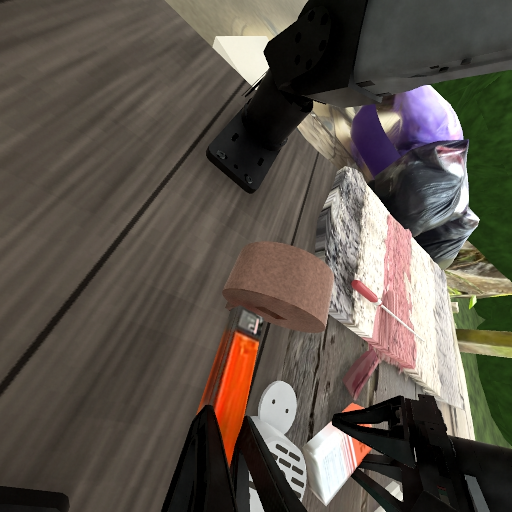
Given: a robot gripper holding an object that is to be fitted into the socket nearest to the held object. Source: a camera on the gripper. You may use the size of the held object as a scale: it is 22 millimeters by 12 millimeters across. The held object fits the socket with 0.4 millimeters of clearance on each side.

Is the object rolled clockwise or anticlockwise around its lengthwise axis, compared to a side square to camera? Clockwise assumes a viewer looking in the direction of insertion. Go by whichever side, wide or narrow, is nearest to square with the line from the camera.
Clockwise
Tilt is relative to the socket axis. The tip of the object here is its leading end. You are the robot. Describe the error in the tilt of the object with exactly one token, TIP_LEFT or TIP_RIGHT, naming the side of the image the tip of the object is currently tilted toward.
TIP_LEFT
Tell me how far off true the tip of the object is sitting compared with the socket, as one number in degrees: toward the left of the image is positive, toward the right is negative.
6.1°
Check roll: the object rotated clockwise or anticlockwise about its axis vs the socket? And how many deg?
1.0 degrees clockwise
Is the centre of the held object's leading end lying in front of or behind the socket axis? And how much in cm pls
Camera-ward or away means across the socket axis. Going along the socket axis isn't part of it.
Hard to tell from this view: somewhere between 0.00 cm and 1.40 cm behind. I'd look again from closer, or from another side.
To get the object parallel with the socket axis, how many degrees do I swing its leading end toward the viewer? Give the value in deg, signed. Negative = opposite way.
11.8
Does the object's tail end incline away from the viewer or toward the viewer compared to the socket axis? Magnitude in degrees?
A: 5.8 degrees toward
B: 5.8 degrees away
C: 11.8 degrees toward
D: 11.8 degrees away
C
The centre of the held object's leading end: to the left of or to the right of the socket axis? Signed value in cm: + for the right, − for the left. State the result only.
-1.53
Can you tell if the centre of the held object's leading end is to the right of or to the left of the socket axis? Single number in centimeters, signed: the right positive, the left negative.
-1.53
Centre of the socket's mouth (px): (270, 313)
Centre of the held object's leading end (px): (247, 313)
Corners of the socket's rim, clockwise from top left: (253, 306), (263, 306), (287, 319), (276, 319)
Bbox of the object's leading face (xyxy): [231, 305, 264, 320]
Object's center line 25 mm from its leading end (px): (238, 349)
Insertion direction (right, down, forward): [0.34, -0.83, 0.45]
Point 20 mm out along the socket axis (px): (261, 342)
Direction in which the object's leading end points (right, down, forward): [0.22, -0.75, 0.63]
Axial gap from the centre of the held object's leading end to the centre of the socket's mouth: 0.50 cm
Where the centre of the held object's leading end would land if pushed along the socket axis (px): (250, 306)
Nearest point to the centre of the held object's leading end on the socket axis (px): (268, 320)
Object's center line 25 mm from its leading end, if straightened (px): (234, 349)
